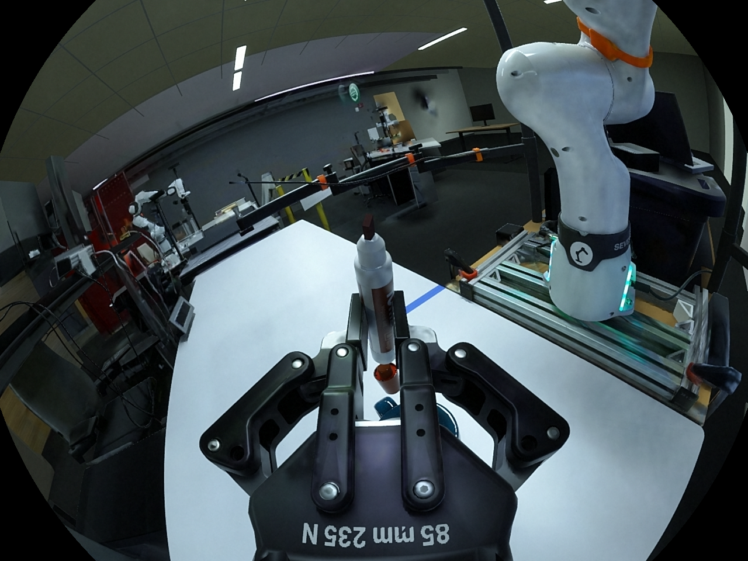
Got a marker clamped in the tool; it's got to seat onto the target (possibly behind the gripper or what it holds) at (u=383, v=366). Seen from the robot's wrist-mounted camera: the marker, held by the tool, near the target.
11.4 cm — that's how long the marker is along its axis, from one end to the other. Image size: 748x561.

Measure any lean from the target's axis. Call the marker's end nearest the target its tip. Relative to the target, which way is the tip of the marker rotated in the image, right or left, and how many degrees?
Left, 6.6 degrees
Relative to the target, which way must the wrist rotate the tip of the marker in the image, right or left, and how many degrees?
Right, 6.6 degrees
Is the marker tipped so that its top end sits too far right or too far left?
right
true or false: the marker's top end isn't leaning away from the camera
true
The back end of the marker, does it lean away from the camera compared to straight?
No
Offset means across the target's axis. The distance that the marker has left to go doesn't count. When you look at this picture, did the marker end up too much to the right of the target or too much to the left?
right
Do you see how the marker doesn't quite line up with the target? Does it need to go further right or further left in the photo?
It needs to go further left.
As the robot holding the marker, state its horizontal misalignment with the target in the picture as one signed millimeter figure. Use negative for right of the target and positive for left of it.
-4.7 mm
